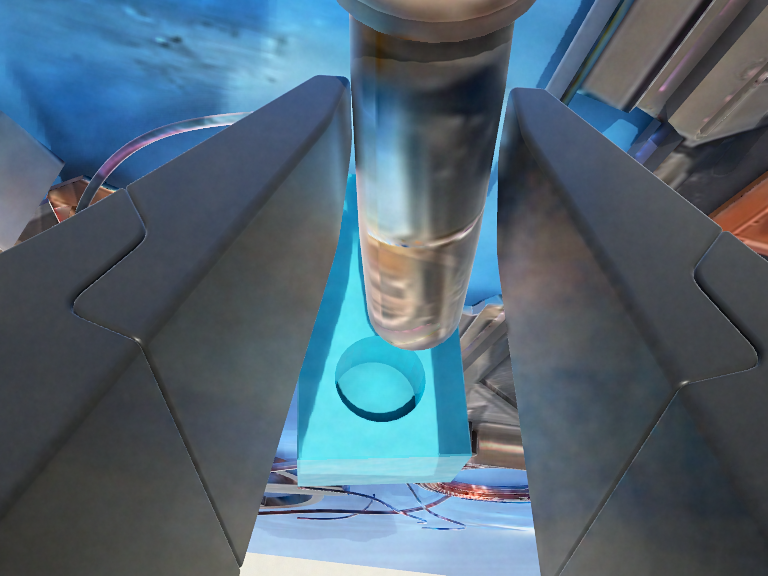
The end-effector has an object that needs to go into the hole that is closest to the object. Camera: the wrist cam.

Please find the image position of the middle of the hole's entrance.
(380, 377)
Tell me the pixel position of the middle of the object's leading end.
(414, 309)
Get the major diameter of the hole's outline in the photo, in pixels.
91 px
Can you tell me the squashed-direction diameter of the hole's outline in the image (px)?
85 px
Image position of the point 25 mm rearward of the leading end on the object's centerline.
(418, 245)
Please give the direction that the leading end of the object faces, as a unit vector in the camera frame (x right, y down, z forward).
[0.01, 0.42, 0.91]
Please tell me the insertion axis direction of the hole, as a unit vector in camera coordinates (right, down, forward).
[-0.10, 0.46, 0.89]
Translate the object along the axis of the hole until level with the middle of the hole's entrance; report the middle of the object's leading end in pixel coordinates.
(396, 367)
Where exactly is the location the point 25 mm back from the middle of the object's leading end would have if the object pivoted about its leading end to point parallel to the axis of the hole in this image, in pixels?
(436, 239)
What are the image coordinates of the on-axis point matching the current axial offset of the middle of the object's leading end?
(395, 320)
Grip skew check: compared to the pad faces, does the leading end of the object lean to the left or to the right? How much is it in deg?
0°
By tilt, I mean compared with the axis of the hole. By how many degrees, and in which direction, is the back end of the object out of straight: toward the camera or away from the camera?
4°, toward the camera
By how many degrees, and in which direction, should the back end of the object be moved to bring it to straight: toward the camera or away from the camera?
4°, away from the camera
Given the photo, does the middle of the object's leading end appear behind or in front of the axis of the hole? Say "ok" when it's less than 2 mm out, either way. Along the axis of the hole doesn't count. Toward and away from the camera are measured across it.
behind
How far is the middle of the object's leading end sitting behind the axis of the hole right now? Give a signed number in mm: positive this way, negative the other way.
3.3
